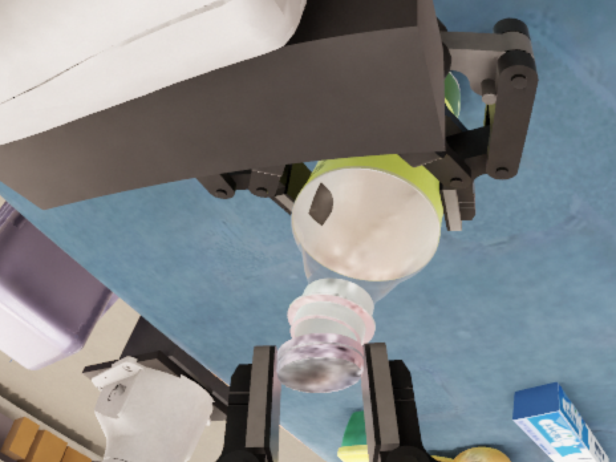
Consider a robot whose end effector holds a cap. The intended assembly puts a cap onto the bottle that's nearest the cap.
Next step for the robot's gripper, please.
Swing the cap's tail end 15° left and 3° to the near side, pivoting on its leading end. Move the cap 4 mm to the far side. Then push it straight on.
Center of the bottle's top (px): (325, 338)
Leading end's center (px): (320, 354)
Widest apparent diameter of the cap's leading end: 87 px
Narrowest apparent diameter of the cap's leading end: 41 px
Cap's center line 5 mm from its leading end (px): (321, 368)
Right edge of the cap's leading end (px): (363, 355)
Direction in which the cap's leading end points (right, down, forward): [-0.03, -0.89, 0.45]
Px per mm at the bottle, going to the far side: 1.7
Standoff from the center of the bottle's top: 9 mm
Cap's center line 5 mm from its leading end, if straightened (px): (317, 367)
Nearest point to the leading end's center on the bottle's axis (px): (319, 360)
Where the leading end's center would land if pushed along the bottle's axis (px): (326, 332)
